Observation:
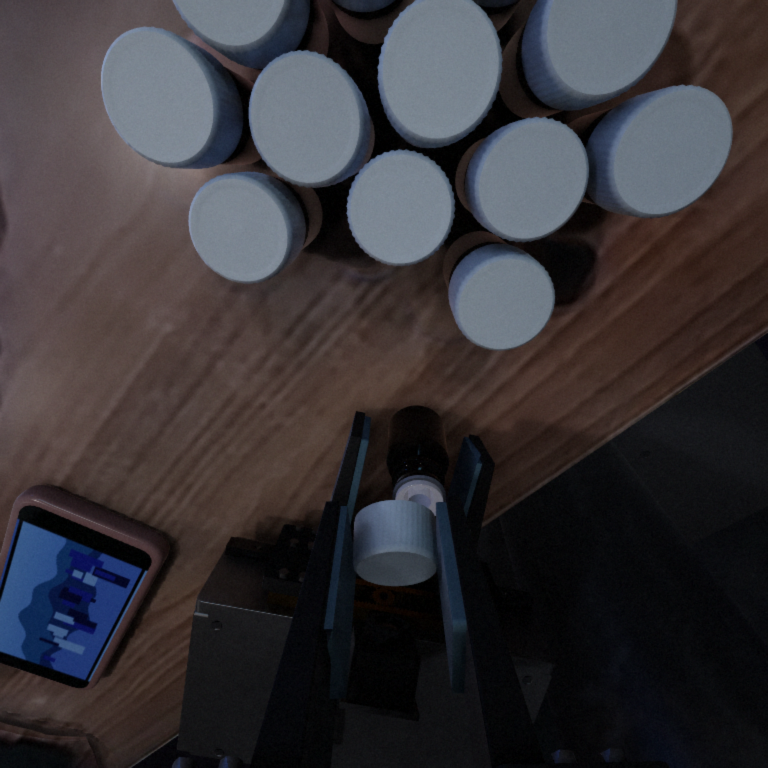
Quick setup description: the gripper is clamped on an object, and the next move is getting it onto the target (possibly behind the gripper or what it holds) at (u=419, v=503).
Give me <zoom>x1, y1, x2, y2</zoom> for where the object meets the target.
<zoom>300, 440, 460, 600</zoom>
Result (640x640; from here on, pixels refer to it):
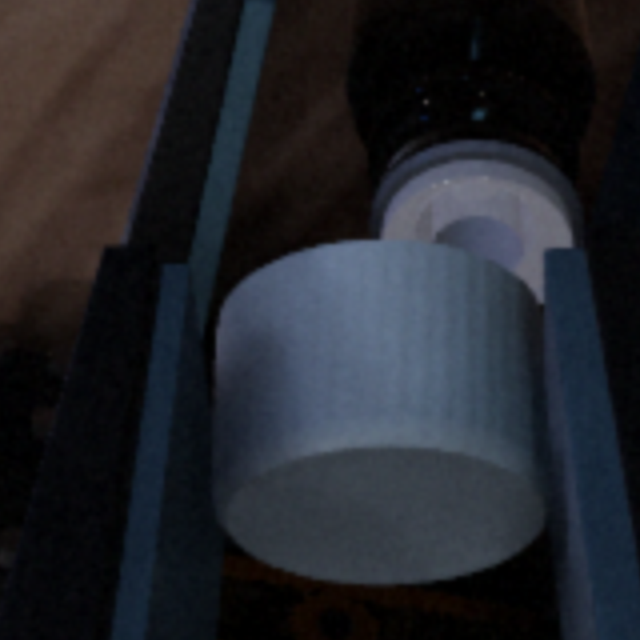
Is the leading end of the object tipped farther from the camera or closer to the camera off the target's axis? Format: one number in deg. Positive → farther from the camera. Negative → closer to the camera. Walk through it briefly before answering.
If it were straight, the object would be seen about 45° from end-on
It's seen about 61° from end-on
Its tail end leans 61 - 45 = 16° farther from the camera, so its leading end points closer to the camera
So: -16
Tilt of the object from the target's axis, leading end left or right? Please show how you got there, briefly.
Leading end at (380, 327)
10 mm back along its center line: (383, 443)
If it were straight, that would be at (378, 423)
The difference has a component of 4.6 px right
At about 12.71 px/mm, that's 4.6 / 12.71 = 0.4 mm
Its tail end leans asin(0.4 / 10) = 2° that way, so its leading end points left
So: Left
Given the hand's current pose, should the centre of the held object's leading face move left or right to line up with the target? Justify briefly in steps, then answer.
Leading end at (380, 327), target at (477, 252)
Gap along the axis ≈ 9.1 mm
Pushed straight on, it lands at (382, 250)
Its miss has a component of 94.8 px left
Scale that way ≈ 11.35 px/mm
Offset = 94.8 / 11.35 = 8.4 mm
So: Right
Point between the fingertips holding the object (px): (380, 387)
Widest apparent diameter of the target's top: 193 px
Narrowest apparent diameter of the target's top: 146 px
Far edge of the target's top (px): (476, 324)
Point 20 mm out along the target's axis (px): (485, 434)
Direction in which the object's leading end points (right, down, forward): [0.00, -0.68, 0.73]
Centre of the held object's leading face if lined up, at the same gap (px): (481, 329)
